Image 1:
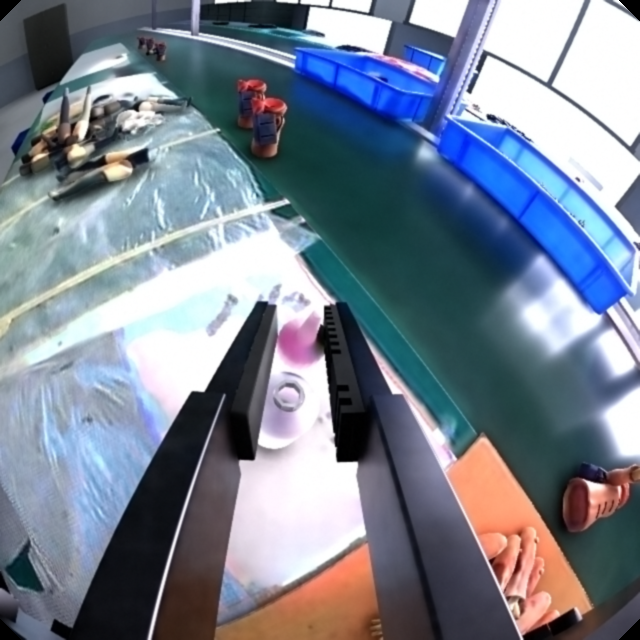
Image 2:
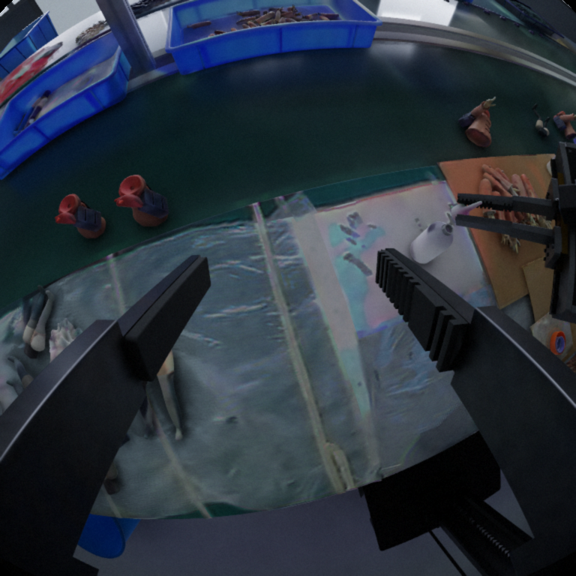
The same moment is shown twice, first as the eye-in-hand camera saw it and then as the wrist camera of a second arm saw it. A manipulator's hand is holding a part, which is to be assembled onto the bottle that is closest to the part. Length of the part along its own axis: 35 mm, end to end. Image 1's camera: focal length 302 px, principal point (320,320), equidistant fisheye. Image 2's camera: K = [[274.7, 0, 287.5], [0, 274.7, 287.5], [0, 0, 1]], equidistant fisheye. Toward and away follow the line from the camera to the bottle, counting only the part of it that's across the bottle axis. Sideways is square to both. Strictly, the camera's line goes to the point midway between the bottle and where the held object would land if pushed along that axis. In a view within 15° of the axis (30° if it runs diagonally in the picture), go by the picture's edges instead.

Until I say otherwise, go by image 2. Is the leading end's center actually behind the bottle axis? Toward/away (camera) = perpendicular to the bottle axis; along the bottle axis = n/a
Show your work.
Image 2: leading end at (456,214), bottle at (449,228)
Image 1: leading end at (299,347), bottle at (289,393)
Let g be the gap along the axis, d the offset away from image 2's camera, and s the offset downward in image 2
s ≈ -6.9 mm
In image 2 it looks 14.7 mm out along the axis: 0.64 g + 0.77 d + 0.01 s = 14.7
In image 1 it looks -0.1 mm across the axis (right is positive): 0.86 d - 0.5 s = -0.1
Solving: g = 28.0 mm, d = -4.1 mm
So: No
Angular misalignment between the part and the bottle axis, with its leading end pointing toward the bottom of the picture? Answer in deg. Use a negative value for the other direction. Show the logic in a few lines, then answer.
Leading end at (456,214)
30 mm back along its center line: (477,204)
If it were straight, that would be at (472,201)
The difference has a component of 4.9 px toward the bottom of the picture
At about 1.1 px/mm, that's 4.9 / 1.1 = 4.5 mm
Its back end leans asin(4.5 / 30) = 9° that way, so its leading end points toward the top of the picture
So: -9
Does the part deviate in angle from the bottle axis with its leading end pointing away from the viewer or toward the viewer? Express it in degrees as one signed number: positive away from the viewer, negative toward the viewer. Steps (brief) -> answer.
If it were straight, the part would be seen about 43° from end-on
It's seen about 52° from end-on
Its back end leans 52 - 43 = 9° away from the viewer, so its leading end points toward the viewer
So: -9
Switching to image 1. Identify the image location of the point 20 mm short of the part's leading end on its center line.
(307,330)
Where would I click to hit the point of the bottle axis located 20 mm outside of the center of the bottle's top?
(292,376)
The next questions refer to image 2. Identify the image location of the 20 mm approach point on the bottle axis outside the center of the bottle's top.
(458,221)
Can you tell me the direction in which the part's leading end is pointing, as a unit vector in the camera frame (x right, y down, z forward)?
[-0.20, 0.12, 0.97]
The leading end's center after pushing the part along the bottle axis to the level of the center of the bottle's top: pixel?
(443,225)
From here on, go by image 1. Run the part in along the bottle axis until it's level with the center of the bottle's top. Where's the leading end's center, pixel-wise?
(292,375)
